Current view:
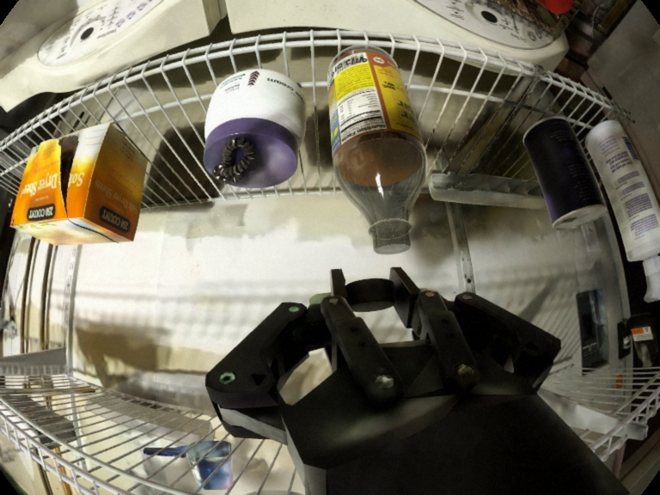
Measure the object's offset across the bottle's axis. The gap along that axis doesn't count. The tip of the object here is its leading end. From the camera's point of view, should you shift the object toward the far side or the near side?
The far side

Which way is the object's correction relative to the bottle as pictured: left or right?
Right

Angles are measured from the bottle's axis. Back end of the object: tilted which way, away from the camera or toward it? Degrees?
Toward the camera, 7°

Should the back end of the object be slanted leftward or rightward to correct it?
It should be slanted leftward.
